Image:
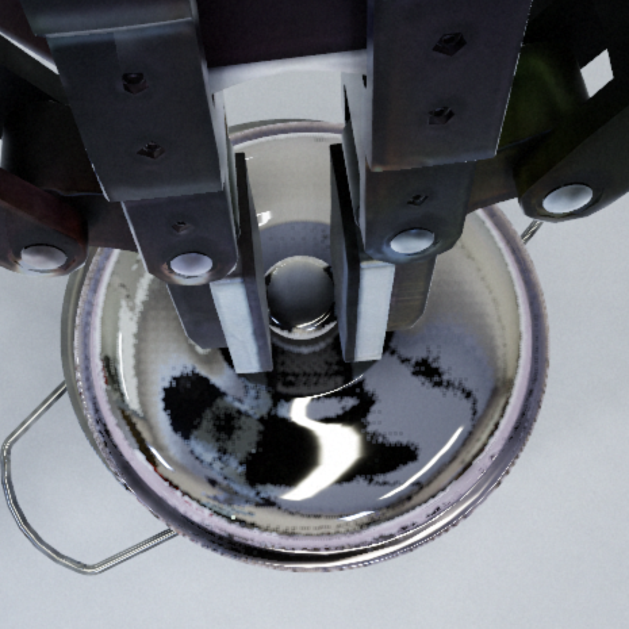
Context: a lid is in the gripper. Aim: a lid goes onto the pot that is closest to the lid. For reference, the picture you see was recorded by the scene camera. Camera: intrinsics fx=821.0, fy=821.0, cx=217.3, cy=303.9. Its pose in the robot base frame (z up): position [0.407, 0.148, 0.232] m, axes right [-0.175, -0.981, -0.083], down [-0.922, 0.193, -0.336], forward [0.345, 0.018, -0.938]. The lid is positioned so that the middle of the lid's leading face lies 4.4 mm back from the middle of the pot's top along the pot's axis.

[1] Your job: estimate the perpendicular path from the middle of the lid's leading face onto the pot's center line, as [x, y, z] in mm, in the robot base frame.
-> [4.2, 3.0, 0.0]
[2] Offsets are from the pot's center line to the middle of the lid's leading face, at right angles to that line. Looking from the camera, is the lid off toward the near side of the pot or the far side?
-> Near side
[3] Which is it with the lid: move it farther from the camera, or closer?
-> Move it farther from the camera, 3.4 mm.
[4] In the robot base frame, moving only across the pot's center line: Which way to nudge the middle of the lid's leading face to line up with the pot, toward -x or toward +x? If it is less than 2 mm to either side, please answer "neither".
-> +x
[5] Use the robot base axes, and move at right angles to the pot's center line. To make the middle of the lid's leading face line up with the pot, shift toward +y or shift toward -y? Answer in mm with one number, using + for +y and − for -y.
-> 3.0
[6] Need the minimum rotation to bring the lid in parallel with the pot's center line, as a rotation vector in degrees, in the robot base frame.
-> [2, -1, 0]
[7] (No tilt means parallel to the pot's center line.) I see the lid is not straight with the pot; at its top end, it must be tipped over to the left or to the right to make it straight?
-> It must be tipped to the right.
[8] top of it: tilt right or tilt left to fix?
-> right
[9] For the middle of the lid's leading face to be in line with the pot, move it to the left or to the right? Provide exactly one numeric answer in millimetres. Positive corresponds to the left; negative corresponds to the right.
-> 3.9
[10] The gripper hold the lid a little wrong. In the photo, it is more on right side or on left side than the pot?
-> Right side
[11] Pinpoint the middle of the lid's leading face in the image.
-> (303, 325)
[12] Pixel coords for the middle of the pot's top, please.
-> (284, 316)
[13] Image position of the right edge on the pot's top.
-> (522, 319)
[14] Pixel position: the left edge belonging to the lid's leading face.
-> (76, 325)
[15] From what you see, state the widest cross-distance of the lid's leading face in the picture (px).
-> 475 px
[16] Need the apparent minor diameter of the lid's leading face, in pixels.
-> 447 px
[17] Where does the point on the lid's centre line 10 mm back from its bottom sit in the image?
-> (302, 309)
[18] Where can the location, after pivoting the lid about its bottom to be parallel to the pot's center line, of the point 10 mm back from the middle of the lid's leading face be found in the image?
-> (304, 309)
